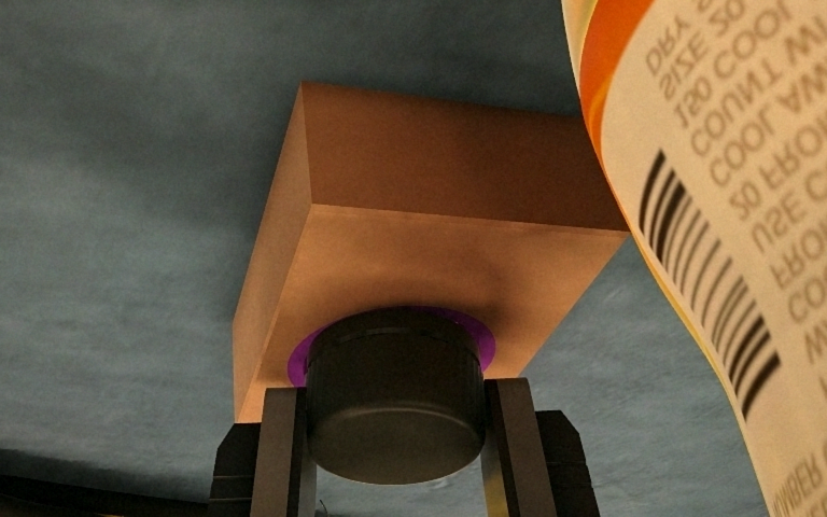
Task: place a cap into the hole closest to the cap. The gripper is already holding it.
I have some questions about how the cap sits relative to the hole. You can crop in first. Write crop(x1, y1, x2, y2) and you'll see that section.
crop(260, 200, 560, 500)
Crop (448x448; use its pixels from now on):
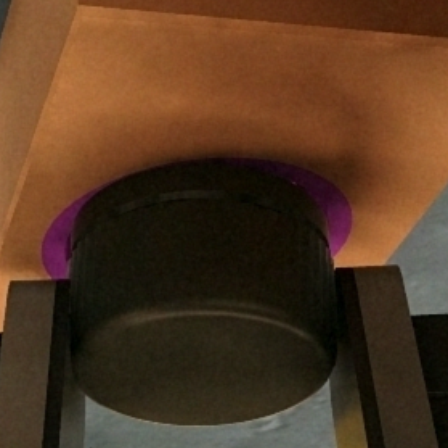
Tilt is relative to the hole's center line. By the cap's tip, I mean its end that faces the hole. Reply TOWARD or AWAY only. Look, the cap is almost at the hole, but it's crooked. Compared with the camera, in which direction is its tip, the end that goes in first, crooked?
AWAY
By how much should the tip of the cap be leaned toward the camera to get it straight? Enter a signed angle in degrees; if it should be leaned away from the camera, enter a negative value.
3.6°
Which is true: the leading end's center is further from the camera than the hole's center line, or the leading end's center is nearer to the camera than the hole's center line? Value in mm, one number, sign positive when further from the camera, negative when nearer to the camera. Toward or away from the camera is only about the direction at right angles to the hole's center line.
-5.7
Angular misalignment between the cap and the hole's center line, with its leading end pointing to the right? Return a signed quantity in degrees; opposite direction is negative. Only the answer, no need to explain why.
6.0
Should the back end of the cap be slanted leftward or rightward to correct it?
It should be slanted rightward.
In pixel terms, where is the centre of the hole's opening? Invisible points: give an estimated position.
(198, 242)
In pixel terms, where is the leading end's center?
(200, 234)
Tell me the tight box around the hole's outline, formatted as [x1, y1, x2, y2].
[64, 171, 329, 303]
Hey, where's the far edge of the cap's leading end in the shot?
(208, 298)
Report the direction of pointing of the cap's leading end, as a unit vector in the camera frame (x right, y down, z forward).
[-0.02, -0.79, 0.62]
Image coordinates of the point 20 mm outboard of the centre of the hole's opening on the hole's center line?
(220, 403)
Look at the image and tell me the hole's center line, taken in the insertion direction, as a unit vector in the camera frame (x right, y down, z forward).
[-0.13, -0.81, 0.57]
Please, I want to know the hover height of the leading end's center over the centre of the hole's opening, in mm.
2.1 mm
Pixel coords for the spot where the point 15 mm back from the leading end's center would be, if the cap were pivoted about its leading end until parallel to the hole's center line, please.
(217, 357)
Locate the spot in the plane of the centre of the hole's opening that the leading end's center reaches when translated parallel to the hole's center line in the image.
(198, 218)
